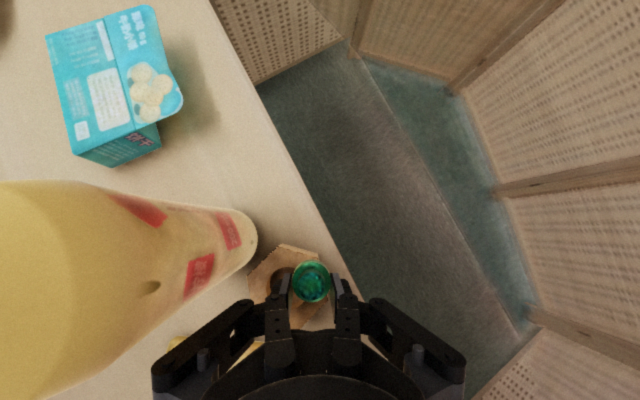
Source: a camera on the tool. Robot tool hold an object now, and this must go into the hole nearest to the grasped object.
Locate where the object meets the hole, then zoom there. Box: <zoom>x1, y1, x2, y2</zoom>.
<zoom>210, 230, 370, 390</zoom>
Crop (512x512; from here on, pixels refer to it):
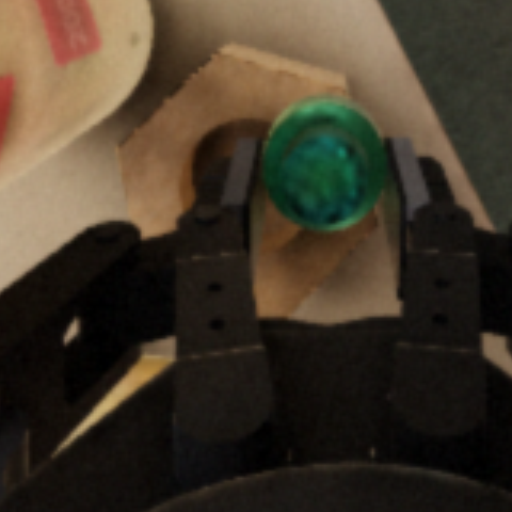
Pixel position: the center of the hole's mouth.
(246, 187)
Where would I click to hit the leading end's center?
(324, 152)
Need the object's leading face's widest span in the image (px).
121 px
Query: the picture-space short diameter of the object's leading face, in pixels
116 px
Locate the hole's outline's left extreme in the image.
(179, 187)
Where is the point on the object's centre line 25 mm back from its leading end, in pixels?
(324, 177)
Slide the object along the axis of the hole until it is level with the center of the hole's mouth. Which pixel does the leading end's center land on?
(325, 150)
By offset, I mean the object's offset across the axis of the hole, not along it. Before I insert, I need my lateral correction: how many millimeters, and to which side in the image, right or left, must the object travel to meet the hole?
21.2 mm, left
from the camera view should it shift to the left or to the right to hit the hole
to the left
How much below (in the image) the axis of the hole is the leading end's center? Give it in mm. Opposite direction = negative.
-9.5
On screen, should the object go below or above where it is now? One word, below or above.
below
